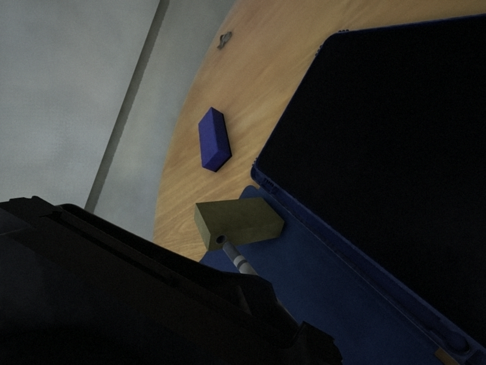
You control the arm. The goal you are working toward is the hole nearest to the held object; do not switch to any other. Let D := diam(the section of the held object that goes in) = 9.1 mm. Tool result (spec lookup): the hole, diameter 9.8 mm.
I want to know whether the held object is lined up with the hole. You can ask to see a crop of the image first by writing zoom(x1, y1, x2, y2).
zoom(170, 200, 270, 300)
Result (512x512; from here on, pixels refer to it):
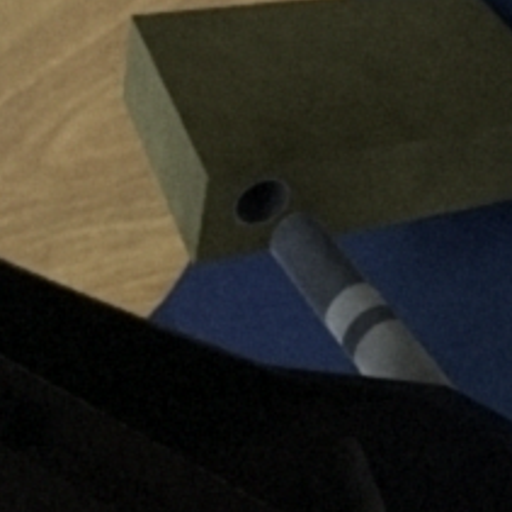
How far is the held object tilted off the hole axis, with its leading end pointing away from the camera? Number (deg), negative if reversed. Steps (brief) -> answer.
If it were straight, the held object would be seen about 51° from end-on
It's seen about 51° from end-on
Its rear end leans 51 - 51 = 0°
Answer: 0
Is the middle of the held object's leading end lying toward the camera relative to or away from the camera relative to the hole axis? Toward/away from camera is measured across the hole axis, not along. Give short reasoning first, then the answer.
Leading end at x=293, y=232, hole at x=261, y=202
Gap along the axis ≈ 14.7 mm
Pushed straight in, it lands at x=261, y=173
Its miss has a component of 25.0 px toward the camera
Scale that way ≈ 3.86 px/mm
Offset = 25.0 / 3.86 = 6.5 mm
Answer: toward
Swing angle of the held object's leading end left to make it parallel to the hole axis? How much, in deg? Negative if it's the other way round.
-8
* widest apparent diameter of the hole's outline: 56 px
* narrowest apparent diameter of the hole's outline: 37 px
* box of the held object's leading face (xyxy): [268, 209, 317, 256]
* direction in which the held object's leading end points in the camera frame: [-0.54, -0.40, 0.74]
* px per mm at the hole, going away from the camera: 3.8
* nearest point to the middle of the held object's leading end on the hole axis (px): x=292, y=262
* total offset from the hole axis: 6.8 mm
